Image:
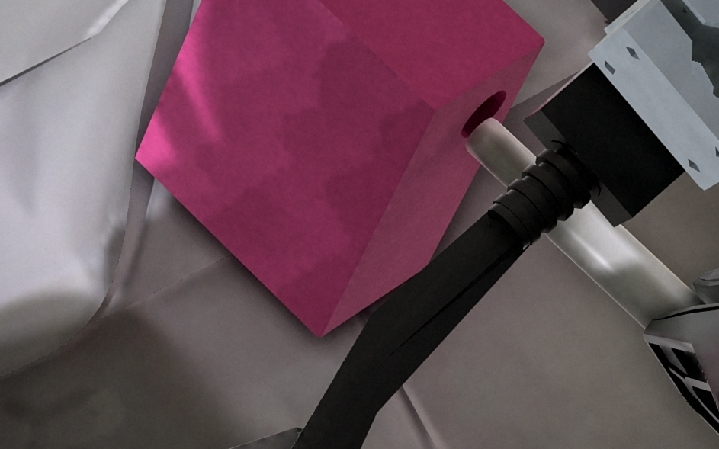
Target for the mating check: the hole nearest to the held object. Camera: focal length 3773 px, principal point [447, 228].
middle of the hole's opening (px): [483, 114]
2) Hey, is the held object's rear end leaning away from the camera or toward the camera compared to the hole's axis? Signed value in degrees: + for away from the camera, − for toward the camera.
-1
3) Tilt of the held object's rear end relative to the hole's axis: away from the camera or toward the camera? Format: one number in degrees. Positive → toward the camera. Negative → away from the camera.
1
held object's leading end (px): [478, 131]
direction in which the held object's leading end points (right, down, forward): [-0.70, -0.66, 0.27]
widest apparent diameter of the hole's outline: 64 px
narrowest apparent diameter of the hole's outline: 17 px
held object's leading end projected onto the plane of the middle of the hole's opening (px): [466, 120]
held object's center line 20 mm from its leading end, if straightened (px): [575, 223]
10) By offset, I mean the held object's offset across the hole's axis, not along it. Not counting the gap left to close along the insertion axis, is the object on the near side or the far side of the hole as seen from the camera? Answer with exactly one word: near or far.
near
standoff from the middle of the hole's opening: 2.5 mm
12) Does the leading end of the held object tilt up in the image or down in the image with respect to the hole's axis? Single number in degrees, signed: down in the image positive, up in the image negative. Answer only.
0
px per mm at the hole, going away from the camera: 1.8
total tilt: 1°
